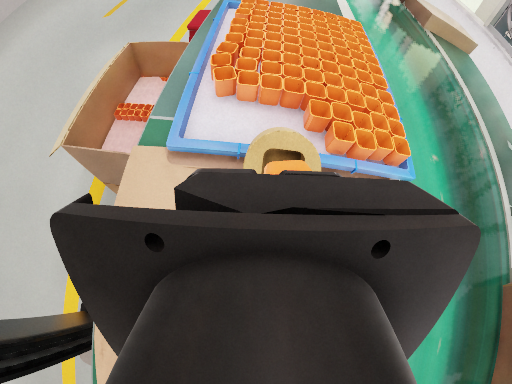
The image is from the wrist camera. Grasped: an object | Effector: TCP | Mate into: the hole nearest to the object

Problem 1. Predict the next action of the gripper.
Roll the object 11 degrees clockwise, as seen from its back end. Then guide it straight in.
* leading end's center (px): [286, 181]
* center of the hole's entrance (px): [282, 170]
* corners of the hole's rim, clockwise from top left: [264, 147], [306, 152], [299, 191], [259, 187]
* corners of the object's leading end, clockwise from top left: [263, 161], [307, 159], [308, 200], [266, 203]
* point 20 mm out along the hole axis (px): [284, 177]
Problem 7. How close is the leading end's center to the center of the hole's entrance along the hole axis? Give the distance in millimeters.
Hard to tell from this far: roughly 27 to 47 mm. A closer look would help.
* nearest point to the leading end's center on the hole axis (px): [286, 181]
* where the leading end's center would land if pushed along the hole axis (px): [283, 170]
